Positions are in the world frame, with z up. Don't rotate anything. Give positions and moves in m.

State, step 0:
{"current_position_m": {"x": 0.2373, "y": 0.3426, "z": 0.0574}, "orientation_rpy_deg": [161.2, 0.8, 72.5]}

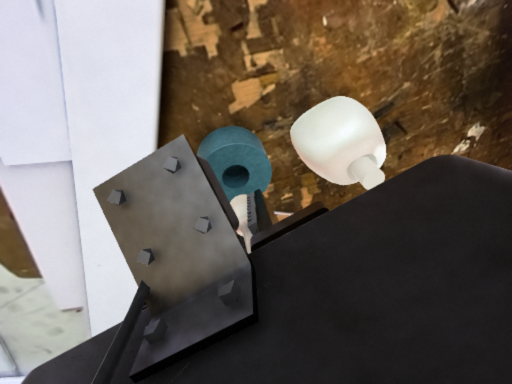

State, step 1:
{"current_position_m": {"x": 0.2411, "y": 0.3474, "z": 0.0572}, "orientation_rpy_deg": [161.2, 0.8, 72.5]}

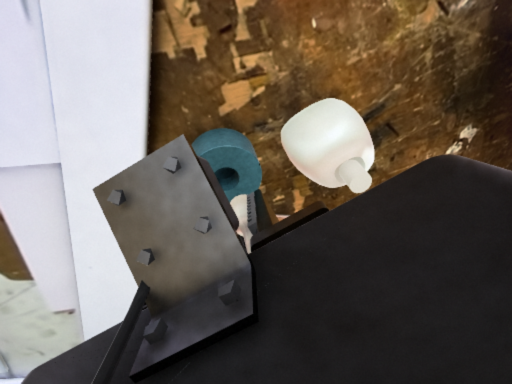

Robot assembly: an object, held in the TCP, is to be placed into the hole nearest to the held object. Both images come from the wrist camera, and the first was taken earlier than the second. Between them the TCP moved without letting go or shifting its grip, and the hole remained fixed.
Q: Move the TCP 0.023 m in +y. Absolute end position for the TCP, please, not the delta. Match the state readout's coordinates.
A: {"x": 0.2411, "y": 0.3704, "z": 0.0572}
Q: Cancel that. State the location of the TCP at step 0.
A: {"x": 0.2373, "y": 0.3426, "z": 0.0574}
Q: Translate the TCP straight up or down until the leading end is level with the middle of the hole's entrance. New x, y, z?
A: {"x": 0.2411, "y": 0.3474, "z": 0.0285}
